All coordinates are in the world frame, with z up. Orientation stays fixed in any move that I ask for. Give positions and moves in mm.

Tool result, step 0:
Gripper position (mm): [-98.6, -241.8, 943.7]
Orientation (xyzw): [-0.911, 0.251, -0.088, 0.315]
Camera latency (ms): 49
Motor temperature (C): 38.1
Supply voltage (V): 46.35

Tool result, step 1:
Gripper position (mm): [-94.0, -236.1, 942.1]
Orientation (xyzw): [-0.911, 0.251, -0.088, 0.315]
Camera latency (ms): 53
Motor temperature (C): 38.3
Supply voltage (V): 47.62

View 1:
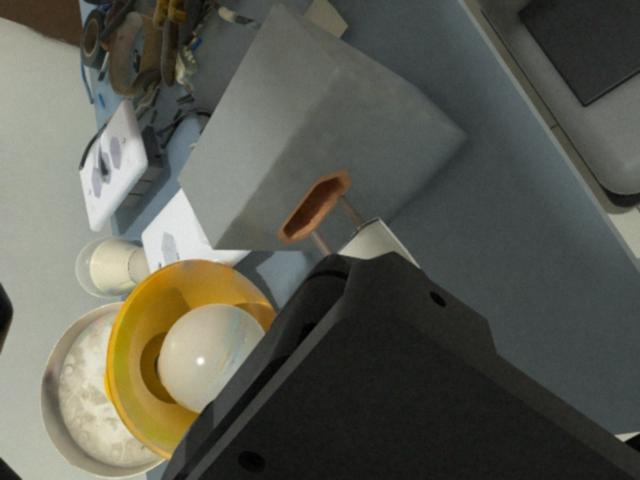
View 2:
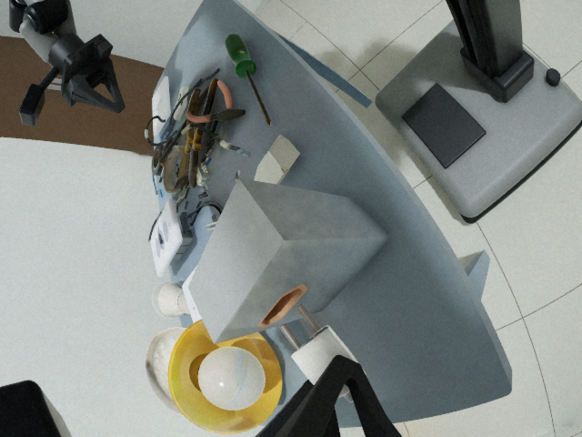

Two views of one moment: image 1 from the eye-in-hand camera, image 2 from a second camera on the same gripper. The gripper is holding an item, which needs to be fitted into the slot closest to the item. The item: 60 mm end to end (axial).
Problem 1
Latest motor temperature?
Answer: 38.3 C
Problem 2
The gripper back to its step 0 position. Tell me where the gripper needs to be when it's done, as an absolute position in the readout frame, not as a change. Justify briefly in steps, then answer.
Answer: Now at [-94.0, -236.1, 942.1]
Move by [-4.6, -5.7, 1.6]
x: -94.0 - 4.6 = -98.6
y: -236.1 - 5.7 = -241.8
z: 942.1 + 1.6 = 943.7
Answer: [-98.6, -241.8, 943.7]
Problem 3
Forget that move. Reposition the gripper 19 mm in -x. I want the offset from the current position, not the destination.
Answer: [-19.0, 0.0, 0.0]
